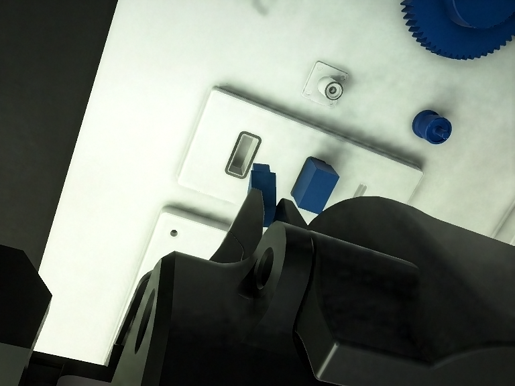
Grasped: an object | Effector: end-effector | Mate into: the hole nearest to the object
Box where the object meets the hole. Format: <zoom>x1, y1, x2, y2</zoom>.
<zoom>200, 120, 300, 220</zoom>
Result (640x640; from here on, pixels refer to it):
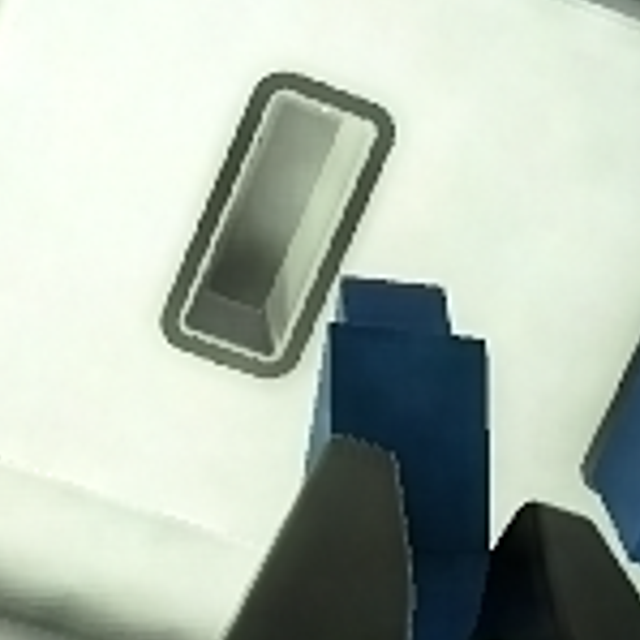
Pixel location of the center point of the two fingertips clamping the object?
(404, 531)
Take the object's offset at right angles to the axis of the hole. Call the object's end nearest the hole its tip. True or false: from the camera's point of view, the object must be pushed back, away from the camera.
False
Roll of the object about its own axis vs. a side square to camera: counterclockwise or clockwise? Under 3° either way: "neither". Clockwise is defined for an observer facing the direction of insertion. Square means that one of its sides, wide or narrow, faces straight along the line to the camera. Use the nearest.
Clockwise
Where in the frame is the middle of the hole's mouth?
(276, 228)
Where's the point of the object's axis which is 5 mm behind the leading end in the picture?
(376, 441)
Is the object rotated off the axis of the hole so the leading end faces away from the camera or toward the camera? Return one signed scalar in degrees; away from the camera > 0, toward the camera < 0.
-6
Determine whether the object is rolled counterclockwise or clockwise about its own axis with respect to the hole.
Counterclockwise
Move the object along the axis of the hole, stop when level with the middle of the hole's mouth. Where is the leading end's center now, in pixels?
(321, 241)
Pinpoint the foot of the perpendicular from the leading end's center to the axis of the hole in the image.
(320, 389)
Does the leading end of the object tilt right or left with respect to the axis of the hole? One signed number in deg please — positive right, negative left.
+5
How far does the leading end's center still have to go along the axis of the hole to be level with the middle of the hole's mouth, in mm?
33.6 mm
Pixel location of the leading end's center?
(371, 404)
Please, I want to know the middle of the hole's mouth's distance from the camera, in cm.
22.8 cm
